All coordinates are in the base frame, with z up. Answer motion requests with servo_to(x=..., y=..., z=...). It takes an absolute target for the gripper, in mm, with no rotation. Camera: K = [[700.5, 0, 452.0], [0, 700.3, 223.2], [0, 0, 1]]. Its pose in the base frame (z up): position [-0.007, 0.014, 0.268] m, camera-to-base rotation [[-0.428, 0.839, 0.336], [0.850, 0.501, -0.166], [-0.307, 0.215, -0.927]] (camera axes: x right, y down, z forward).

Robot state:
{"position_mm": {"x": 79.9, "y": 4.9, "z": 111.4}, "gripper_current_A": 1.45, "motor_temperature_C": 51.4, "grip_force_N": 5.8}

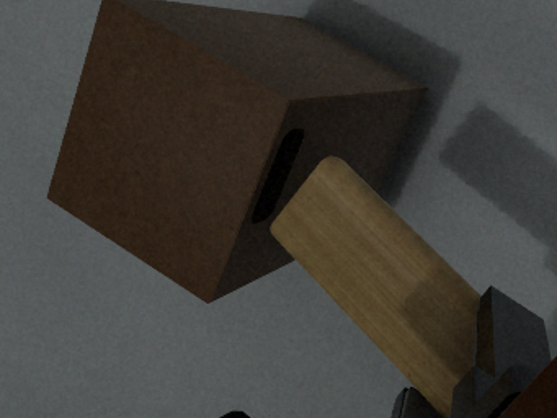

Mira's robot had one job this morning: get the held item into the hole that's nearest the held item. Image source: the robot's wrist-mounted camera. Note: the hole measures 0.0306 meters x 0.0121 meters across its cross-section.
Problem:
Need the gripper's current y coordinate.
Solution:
4.9
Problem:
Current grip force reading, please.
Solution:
5.8 N
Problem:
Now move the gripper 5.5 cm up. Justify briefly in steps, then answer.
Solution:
Now at {"x": 79.9, "y": 4.9, "z": 111.4}
Move by {"x": 0.0, "y": 0.0, "z": 55.0}
x: 79.9 + 0.0 = 79.9
y: 4.9 + 0.0 = 4.9
z: 111.4 + 55.0 = 166.4
Final answer: servo_to(x=79.9, y=4.9, z=166.4)
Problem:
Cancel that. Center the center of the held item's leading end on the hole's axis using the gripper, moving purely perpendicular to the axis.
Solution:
servo_to(x=80.8, y=4.9, z=108.8)
